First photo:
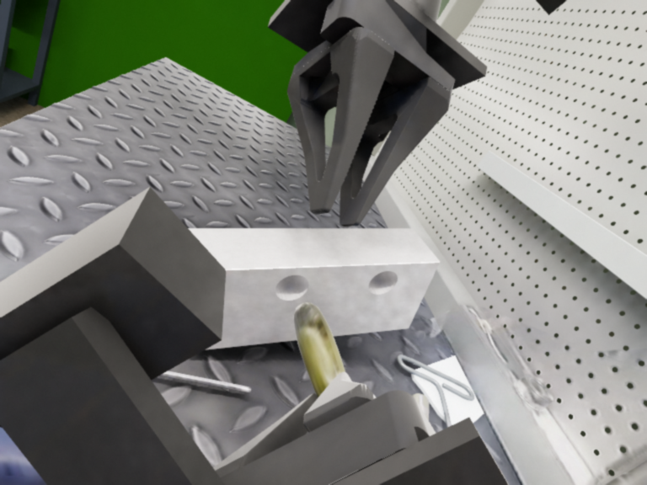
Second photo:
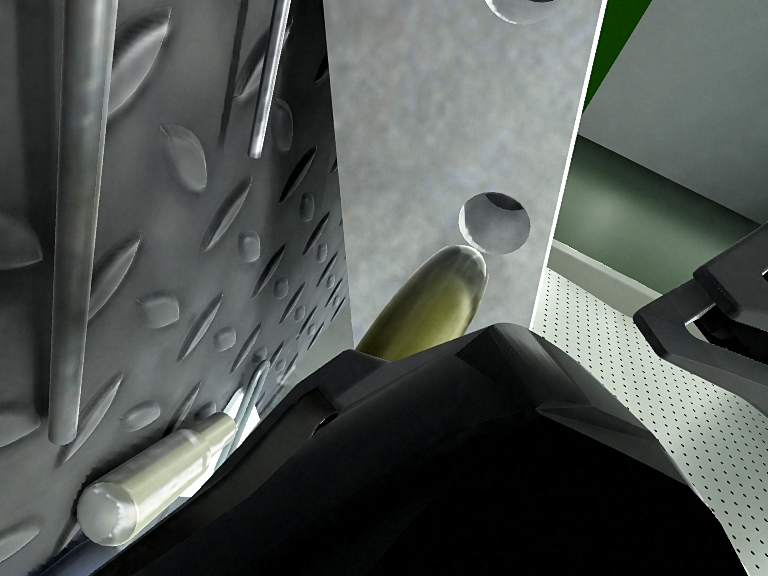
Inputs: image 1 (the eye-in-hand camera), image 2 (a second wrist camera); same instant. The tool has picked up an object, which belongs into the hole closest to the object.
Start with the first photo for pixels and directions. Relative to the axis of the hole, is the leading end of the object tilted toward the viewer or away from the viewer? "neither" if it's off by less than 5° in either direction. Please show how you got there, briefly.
Leading end at (304, 307)
30 mm back along its center line: (321, 355)
If it were straight, that would be at (319, 351)
The difference has a component of 5.5 px away from the viewer
At about 1.16 px/mm, that's 5.5 / 1.16 = 4.7 mm
Its back end leans asin(4.7 / 30) = 9° that way, so its leading end points toward the viewer
Answer: toward
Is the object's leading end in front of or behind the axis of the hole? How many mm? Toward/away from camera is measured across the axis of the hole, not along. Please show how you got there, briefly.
The first photo: leading end at (304, 307), hole at (292, 288)
The second photo: leading end at (467, 260), hole at (493, 224)
Let g be the gap along the axis, d the offset away from the first photo's camera, and s the offset to the right in the first photo
s ≈ 2.9 mm
In the first photo it looks 12.5 mm out along the axis: 0.71 g + 0.7 d - 0.01 s = 12.5
In the second photo it looks -2.5 mm across the axis (right is positive): -0.81 d + 0.59 s = -2.5
Solving: g = 12.5 mm, d = 5.2 mm
Answer: 5.2 mm behind
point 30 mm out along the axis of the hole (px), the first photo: (305, 327)
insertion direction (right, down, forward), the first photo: [-0.29, -0.59, 0.75]
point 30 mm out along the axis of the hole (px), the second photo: (465, 289)
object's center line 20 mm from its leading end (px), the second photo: (433, 308)
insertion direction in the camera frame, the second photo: [0.38, -0.59, 0.71]
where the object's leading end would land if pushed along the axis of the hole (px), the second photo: (478, 236)
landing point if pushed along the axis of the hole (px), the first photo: (298, 292)
